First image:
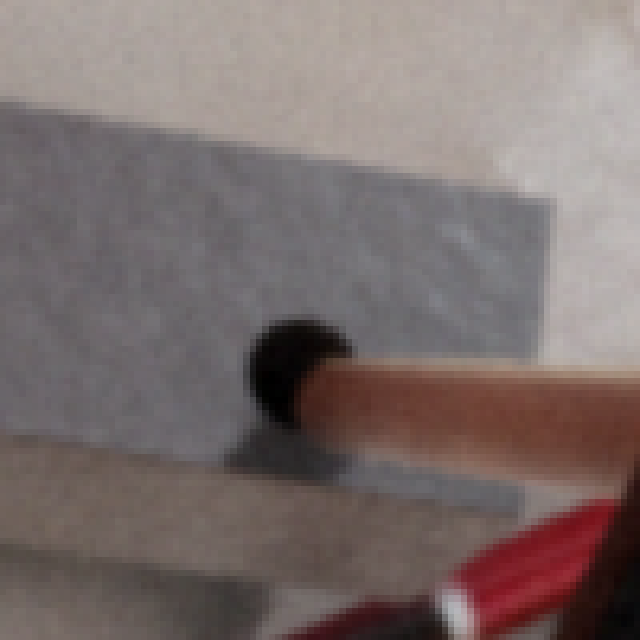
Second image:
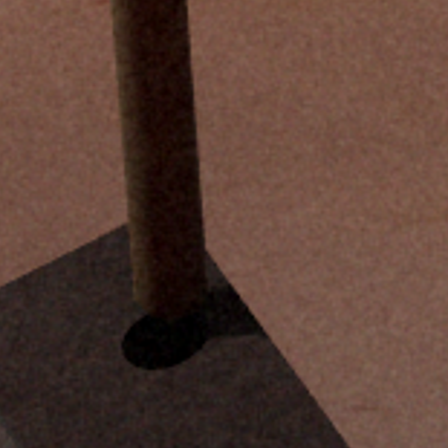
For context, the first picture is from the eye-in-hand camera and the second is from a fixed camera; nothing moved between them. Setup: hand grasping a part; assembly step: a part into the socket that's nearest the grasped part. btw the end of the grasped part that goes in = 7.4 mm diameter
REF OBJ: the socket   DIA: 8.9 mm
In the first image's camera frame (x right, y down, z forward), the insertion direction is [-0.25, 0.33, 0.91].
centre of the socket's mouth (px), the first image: x=303, y=374
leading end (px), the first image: x=338, y=405
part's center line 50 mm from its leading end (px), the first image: x=512, y=422
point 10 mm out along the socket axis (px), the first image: x=330, y=342
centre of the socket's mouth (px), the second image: x=165, y=337
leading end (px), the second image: x=172, y=303
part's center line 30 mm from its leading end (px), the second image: x=151, y=43
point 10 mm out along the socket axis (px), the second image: x=137, y=263
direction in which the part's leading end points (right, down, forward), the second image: [0.07, 0.84, 0.54]
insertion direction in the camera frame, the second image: [0.28, 0.73, 0.62]
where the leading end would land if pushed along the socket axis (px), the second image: x=175, y=311
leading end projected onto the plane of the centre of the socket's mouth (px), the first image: x=335, y=408
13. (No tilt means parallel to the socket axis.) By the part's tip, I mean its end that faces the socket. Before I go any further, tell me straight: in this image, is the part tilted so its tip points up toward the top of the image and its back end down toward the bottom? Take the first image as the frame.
Yes
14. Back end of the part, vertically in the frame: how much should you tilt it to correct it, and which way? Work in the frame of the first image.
14°, up
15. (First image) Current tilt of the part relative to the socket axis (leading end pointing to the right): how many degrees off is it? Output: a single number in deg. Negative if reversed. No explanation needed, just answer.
-1
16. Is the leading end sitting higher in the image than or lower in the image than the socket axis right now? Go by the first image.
lower
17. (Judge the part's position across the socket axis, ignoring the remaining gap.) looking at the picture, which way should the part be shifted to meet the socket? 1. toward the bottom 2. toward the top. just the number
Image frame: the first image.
2
